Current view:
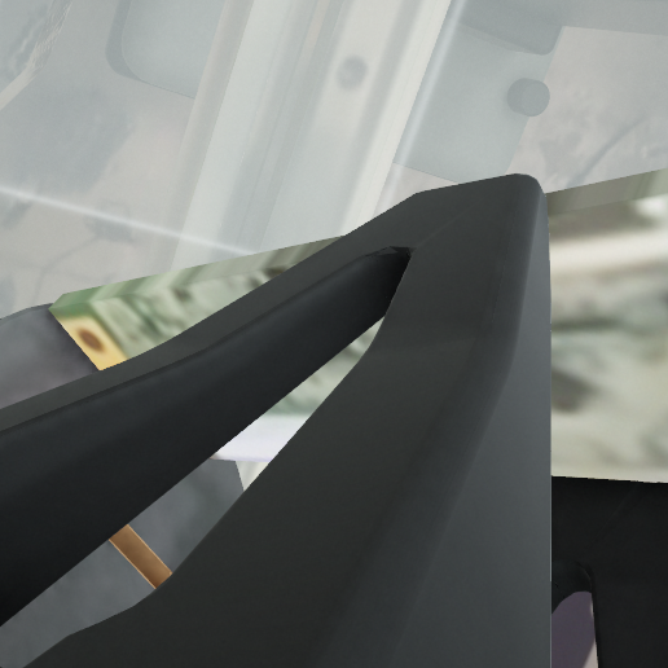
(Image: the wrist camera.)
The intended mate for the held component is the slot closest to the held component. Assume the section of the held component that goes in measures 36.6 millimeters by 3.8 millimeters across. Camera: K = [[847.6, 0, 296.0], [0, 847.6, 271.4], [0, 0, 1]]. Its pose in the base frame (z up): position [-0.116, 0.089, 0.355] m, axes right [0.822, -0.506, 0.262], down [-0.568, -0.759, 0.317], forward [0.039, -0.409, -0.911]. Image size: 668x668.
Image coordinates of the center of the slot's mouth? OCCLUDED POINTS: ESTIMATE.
(117, 531)
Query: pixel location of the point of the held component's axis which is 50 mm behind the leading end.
(332, 367)
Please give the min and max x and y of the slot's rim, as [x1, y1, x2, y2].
[40, 444, 185, 610]
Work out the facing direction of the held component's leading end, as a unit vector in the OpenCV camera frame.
[-0.71, 0.12, 0.69]
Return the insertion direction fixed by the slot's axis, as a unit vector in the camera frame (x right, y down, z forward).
[-0.84, 0.32, 0.44]
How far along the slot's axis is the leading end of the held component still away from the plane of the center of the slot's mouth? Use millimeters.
2.6 mm
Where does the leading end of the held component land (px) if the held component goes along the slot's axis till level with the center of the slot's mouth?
(108, 382)
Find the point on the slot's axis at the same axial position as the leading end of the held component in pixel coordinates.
(129, 528)
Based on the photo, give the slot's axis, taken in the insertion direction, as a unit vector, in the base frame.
[-0.85, 0.00, -0.52]
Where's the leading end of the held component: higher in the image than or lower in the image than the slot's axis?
Higher
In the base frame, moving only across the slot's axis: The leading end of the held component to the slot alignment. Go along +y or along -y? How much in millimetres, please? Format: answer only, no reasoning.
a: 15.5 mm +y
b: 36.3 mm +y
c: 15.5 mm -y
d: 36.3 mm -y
c
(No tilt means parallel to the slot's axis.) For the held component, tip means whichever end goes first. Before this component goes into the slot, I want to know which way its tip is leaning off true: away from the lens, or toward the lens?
Away from the lens
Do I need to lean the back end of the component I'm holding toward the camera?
No.
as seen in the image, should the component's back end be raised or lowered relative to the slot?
it should be raised.
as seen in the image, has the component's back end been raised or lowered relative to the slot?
it's been lowered.
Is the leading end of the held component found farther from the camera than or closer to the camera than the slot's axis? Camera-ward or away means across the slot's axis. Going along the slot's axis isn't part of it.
Farther
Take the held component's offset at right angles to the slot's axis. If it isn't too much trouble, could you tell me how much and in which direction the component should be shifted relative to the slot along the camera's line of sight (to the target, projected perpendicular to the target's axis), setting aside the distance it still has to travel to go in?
7.0 mm toward the camera
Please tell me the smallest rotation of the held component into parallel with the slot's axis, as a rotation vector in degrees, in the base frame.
[0, 20, 0]
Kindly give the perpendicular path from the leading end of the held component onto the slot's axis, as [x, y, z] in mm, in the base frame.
[-10.5, -15.5, 17.1]
